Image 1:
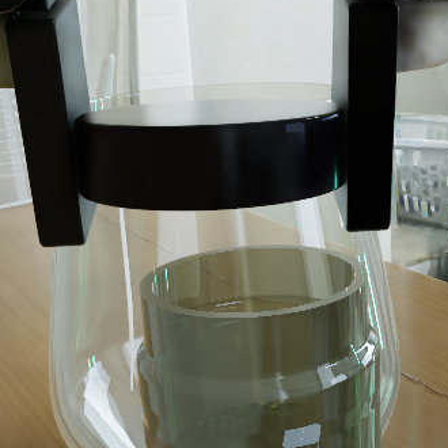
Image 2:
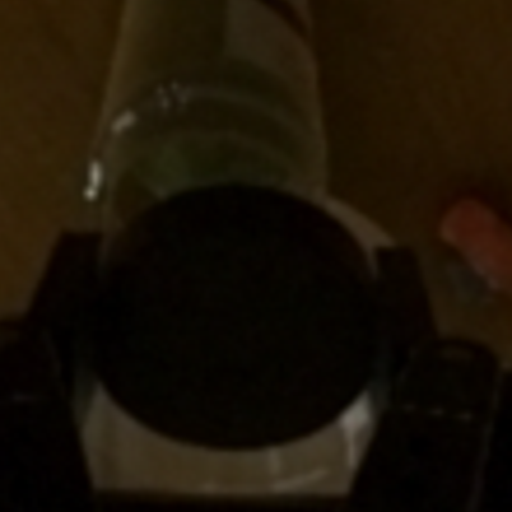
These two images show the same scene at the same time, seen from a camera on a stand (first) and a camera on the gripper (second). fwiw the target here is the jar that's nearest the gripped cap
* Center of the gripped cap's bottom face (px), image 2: (237, 299)
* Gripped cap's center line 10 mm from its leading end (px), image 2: (234, 341)
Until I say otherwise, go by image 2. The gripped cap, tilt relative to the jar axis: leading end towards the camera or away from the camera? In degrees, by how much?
1° towards
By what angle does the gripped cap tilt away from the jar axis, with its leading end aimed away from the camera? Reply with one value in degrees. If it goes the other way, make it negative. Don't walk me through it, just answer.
-1
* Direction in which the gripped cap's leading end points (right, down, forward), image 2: [-0.04, -0.57, 0.82]
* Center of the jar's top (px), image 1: (253, 276)
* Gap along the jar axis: 16.1 mm
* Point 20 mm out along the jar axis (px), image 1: (245, 159)
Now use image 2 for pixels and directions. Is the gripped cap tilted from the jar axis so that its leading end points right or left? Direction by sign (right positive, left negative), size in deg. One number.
1
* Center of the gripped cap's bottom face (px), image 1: (214, 182)
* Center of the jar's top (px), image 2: (206, 228)
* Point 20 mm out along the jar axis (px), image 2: (202, 303)
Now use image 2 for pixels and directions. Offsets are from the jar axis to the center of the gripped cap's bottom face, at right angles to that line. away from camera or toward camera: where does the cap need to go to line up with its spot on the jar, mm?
toward camera, 2.1 mm
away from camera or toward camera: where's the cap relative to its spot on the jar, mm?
away from camera, 2.1 mm
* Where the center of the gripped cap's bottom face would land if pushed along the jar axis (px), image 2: (238, 240)
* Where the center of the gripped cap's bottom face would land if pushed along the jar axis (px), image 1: (221, 274)
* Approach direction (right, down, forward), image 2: [-0.06, -0.55, 0.83]
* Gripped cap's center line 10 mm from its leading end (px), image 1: (211, 122)
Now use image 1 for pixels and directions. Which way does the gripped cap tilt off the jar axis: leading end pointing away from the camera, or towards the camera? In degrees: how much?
1° towards
